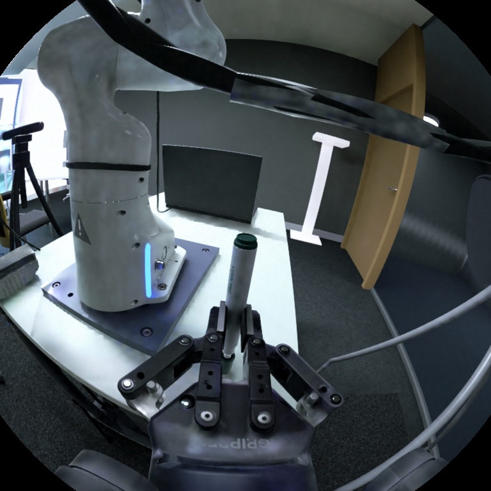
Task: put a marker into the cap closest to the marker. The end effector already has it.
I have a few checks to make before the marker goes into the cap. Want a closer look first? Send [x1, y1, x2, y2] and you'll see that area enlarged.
[180, 300, 280, 400]
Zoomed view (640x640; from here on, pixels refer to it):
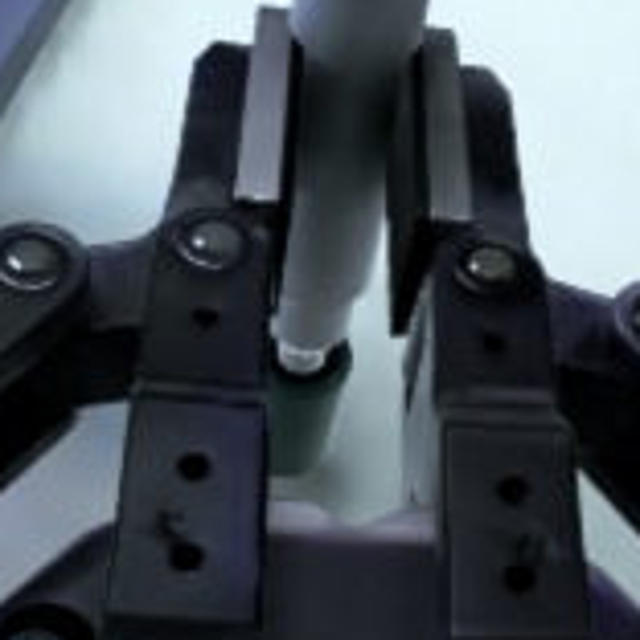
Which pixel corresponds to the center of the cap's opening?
(302,352)
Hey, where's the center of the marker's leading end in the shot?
(299,369)
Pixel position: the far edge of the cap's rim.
(308,321)
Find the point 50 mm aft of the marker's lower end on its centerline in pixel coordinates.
(330,180)
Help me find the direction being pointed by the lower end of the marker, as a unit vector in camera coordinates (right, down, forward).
[-0.15, 0.90, 0.42]
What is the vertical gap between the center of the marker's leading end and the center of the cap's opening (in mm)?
3.5 mm
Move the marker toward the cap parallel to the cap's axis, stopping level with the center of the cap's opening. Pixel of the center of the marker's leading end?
(297,380)
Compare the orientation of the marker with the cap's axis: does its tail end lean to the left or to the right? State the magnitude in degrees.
Left, 1 degree
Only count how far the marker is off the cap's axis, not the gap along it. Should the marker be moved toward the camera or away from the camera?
away from the camera
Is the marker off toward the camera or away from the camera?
toward the camera
